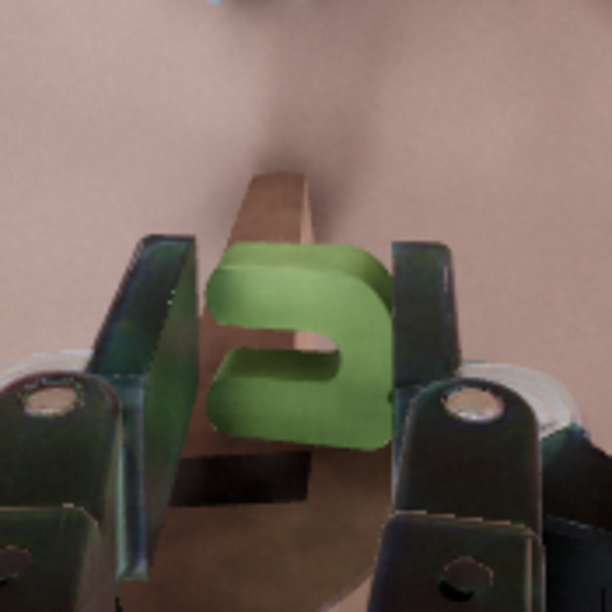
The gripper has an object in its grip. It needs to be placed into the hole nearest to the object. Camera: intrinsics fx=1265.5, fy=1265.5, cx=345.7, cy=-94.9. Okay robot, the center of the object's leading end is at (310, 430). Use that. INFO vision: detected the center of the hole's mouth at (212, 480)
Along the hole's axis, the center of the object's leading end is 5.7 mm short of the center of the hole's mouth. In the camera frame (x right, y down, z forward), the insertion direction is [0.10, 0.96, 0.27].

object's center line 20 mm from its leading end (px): (303, 279)
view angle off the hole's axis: 51 degrees
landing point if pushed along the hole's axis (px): (315, 468)
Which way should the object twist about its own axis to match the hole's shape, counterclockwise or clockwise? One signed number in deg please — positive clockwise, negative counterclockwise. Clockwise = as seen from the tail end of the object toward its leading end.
-5
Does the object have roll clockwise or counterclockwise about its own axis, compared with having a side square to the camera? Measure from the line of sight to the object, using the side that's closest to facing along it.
clockwise
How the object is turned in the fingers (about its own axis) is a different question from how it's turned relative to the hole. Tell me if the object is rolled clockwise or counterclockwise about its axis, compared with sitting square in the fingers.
clockwise
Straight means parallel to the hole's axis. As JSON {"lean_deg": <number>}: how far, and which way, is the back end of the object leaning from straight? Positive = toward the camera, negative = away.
{"lean_deg": -8}
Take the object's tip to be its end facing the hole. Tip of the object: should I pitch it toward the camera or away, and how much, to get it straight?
Away, 8°
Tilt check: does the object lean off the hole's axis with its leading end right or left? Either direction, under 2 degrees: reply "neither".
left
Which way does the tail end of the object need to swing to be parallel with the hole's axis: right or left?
left
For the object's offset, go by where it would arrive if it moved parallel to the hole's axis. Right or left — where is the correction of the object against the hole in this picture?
Left
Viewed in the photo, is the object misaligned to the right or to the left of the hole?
Right
